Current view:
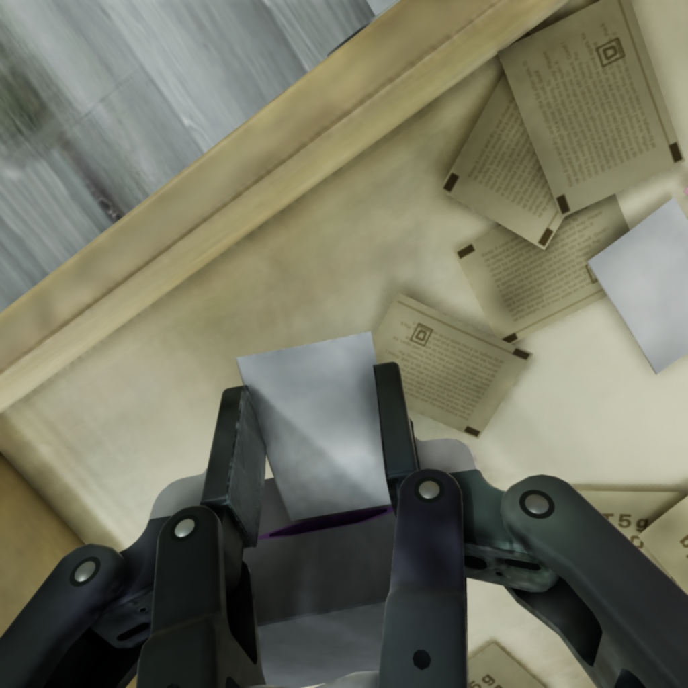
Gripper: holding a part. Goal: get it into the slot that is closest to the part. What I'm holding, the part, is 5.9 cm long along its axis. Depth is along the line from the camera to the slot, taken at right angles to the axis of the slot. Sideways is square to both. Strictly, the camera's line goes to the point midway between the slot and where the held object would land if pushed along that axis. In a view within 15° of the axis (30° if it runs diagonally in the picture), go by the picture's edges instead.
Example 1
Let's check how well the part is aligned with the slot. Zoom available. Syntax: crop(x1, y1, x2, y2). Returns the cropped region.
crop(220, 310, 500, 590)
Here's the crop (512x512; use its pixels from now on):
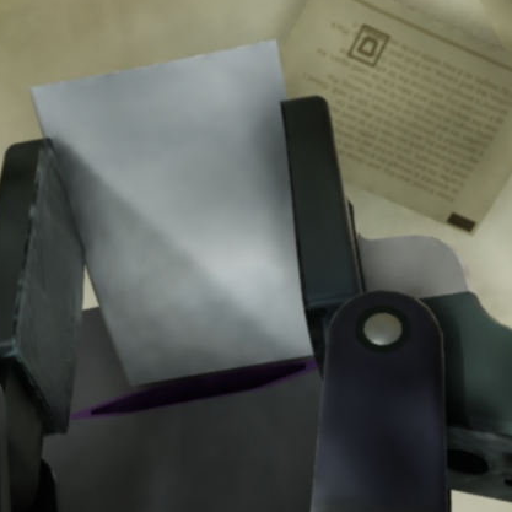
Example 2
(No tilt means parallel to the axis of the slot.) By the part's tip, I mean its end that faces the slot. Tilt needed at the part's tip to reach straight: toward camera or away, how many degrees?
Away, 13°
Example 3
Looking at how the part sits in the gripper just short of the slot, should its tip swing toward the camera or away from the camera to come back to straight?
Its tip should swing 13° away from the camera.
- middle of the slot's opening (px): x=196, y=389
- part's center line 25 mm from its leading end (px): x=200, y=250
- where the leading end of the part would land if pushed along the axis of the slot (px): x=236, y=373
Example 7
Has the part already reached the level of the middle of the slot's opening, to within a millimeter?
yes
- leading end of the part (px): x=235, y=369
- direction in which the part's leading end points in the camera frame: [0.23, 0.90, 0.36]
